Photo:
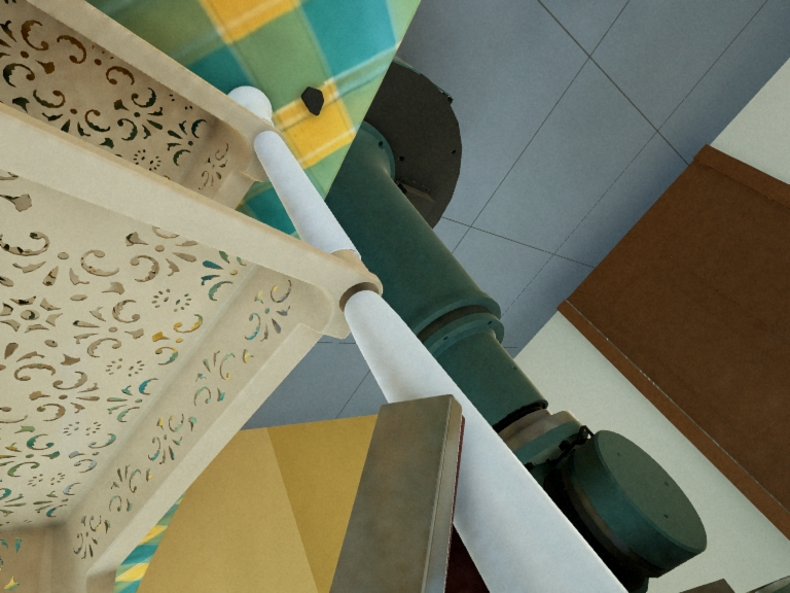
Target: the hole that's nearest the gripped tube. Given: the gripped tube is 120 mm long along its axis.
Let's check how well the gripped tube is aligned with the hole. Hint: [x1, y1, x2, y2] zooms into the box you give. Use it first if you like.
[280, 260, 480, 460]
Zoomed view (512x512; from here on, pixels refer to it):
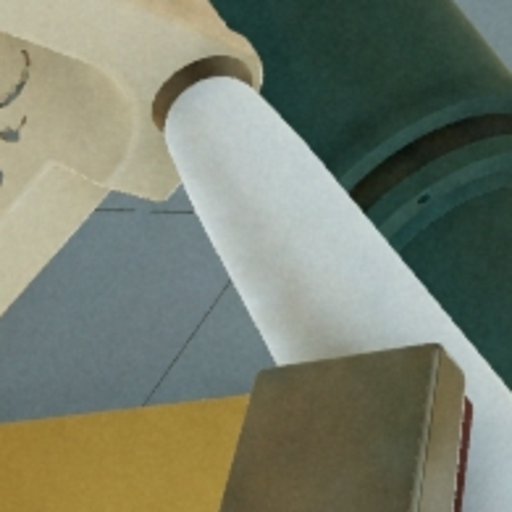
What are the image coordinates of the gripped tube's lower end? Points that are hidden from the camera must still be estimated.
[214, 123]
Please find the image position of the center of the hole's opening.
[202, 97]
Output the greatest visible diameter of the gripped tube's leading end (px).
105 px
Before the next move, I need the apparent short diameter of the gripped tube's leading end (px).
90 px
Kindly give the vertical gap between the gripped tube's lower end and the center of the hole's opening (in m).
0.0051 m
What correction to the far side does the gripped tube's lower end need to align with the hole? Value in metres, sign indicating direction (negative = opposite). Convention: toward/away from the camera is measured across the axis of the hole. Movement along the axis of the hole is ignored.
-0.0004
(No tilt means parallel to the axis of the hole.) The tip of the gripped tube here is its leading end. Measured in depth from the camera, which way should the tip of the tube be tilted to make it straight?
Toward the camera
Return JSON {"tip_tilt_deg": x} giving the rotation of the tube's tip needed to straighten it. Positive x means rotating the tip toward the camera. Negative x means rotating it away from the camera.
{"tip_tilt_deg": 21}
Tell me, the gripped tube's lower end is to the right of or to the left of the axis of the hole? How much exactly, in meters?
Left, 0.0005 m
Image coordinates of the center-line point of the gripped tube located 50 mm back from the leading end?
[349, 324]
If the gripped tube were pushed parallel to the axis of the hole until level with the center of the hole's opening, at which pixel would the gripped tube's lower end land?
[200, 100]
